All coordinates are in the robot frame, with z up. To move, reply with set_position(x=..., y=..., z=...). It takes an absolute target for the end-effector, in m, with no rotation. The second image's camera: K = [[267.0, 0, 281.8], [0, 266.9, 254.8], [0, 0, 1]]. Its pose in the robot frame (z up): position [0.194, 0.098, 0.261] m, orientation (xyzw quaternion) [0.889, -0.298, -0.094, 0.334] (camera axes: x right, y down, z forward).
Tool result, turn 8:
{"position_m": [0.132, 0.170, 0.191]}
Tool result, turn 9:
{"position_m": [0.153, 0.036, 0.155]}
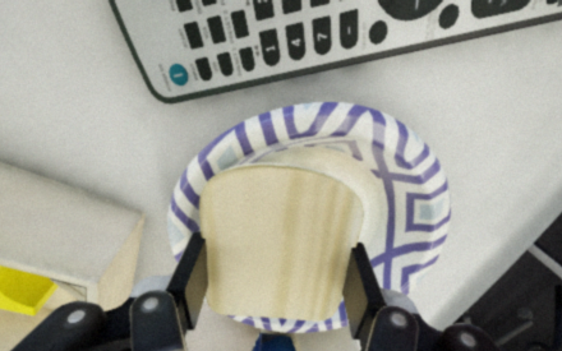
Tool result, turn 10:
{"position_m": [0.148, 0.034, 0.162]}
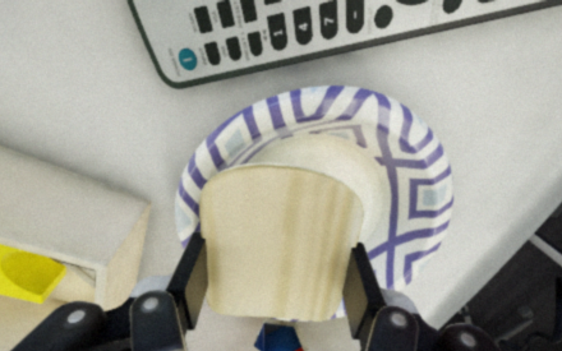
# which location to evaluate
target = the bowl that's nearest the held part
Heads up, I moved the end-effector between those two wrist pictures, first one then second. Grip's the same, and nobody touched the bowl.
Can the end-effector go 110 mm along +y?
set_position(x=0.148, y=0.144, z=0.162)

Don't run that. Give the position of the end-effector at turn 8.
[0.132, 0.170, 0.191]
